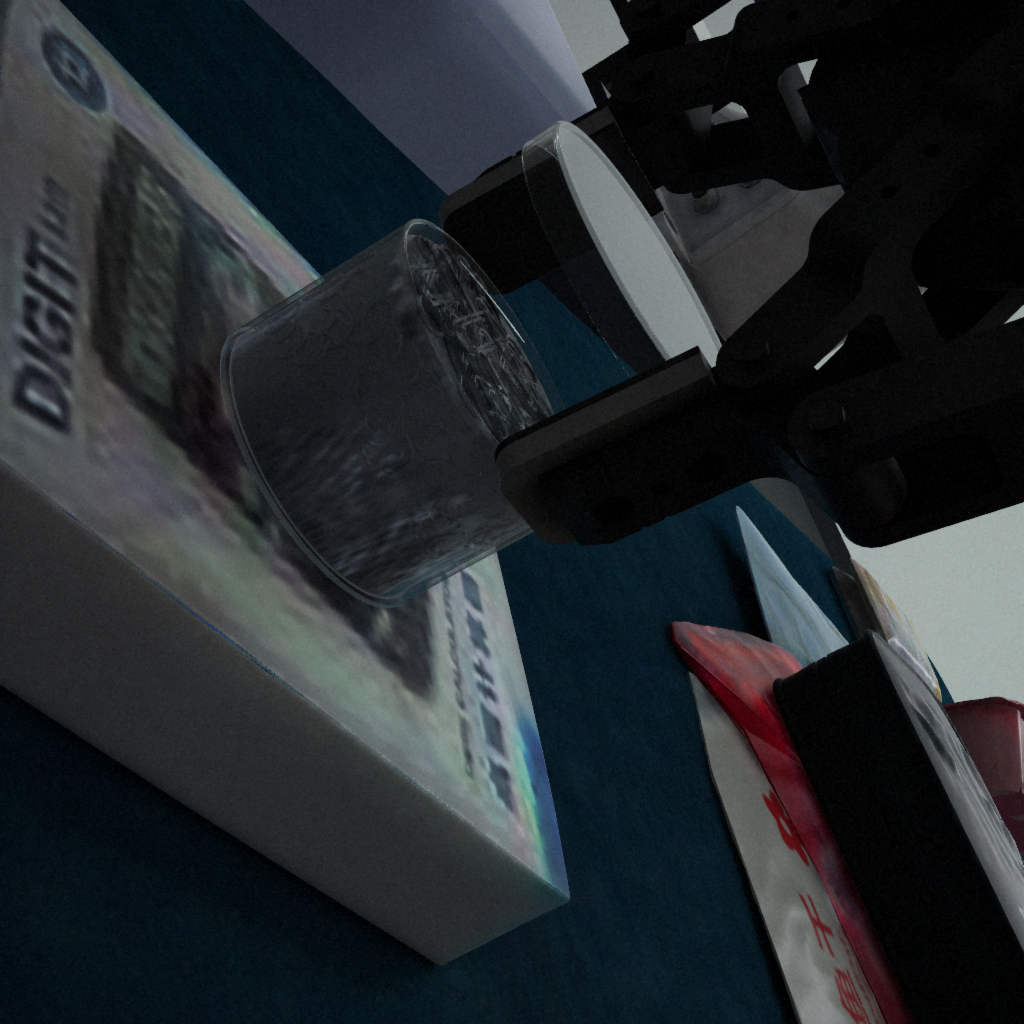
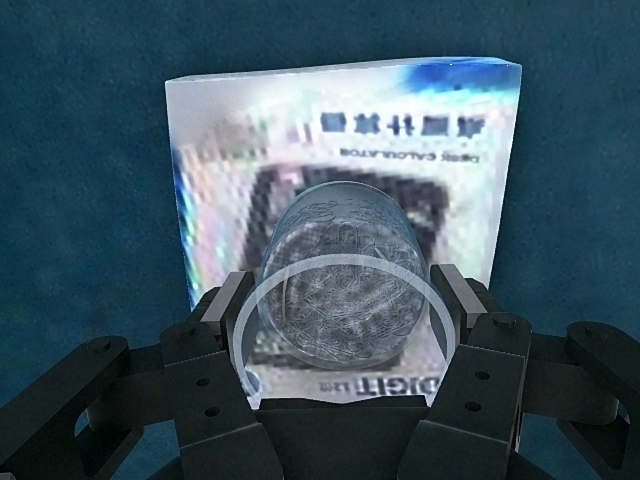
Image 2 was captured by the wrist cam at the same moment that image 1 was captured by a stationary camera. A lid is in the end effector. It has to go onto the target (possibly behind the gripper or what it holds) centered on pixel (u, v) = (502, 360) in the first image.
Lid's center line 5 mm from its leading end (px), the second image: [343, 351]
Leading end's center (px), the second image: [343, 339]
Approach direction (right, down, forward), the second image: [0.04, -0.38, 0.92]
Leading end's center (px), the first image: [618, 293]
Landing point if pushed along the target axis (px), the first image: [502, 361]

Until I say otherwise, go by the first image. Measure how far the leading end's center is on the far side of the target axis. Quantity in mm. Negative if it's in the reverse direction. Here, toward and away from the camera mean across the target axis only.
0
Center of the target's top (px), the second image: [343, 298]
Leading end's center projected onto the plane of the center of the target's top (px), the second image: [342, 298]
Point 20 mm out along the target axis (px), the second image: [343, 333]
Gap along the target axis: 24 mm
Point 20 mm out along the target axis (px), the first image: [599, 303]

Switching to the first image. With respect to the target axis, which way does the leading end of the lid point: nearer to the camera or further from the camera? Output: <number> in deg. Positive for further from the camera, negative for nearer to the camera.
1

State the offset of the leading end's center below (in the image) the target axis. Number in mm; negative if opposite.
0

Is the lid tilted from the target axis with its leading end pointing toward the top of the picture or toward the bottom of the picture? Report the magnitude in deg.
Down, 1 deg

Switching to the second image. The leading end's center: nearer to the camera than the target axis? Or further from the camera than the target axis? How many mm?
0 mm

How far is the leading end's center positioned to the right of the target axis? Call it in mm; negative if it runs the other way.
0

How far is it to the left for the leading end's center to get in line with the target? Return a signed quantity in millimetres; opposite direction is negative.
0
